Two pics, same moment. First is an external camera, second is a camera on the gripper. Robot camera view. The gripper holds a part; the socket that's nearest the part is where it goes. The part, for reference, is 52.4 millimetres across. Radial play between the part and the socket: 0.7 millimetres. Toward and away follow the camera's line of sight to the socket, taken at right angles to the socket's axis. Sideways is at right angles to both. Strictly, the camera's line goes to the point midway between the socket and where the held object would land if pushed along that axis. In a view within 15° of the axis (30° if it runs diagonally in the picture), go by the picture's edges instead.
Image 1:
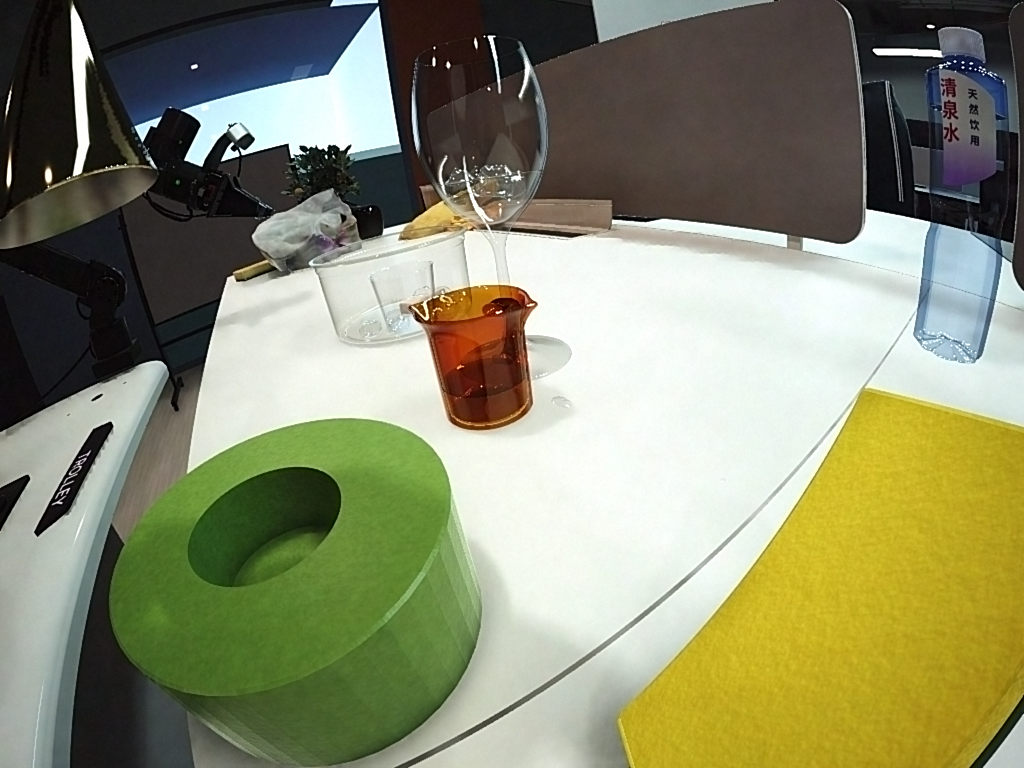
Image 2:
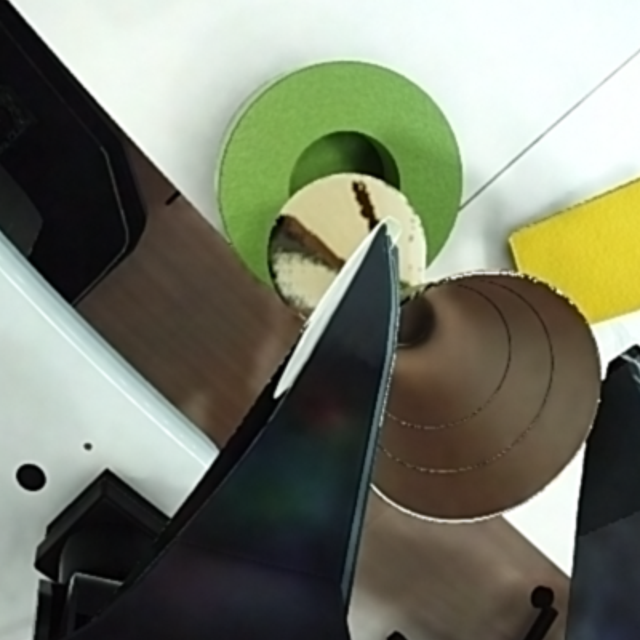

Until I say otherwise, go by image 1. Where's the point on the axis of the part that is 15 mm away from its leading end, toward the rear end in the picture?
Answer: [63, 157]
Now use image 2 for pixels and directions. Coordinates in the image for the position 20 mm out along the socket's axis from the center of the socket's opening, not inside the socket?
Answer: [355, 194]
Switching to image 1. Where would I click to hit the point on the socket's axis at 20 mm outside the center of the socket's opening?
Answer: [232, 466]
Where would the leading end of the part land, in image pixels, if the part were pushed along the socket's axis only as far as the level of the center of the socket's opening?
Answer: [203, 525]
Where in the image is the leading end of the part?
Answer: [72, 208]
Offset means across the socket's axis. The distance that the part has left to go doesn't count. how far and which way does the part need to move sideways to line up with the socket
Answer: 17.4 mm right
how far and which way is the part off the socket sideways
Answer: 17.4 mm left
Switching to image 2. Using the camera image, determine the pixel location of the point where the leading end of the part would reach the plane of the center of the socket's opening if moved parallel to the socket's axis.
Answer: [298, 202]
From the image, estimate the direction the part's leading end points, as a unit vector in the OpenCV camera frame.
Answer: [-0.31, -0.27, 0.91]
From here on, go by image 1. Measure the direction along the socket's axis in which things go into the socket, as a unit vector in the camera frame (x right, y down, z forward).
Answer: [0.14, 0.88, 0.45]
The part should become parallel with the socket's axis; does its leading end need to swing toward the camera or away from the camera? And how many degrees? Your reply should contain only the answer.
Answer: Away, 4°
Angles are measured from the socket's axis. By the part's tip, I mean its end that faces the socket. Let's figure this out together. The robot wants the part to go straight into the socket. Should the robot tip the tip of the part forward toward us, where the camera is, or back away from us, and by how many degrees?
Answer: Back away from us, 4 degrees.
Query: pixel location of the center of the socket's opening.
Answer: [260, 519]
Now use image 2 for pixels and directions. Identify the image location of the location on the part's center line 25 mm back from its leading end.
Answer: [362, 270]
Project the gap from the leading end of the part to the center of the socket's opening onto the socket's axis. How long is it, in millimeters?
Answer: 101.4 mm
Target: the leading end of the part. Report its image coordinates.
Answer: [347, 254]
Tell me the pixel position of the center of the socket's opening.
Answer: [345, 187]
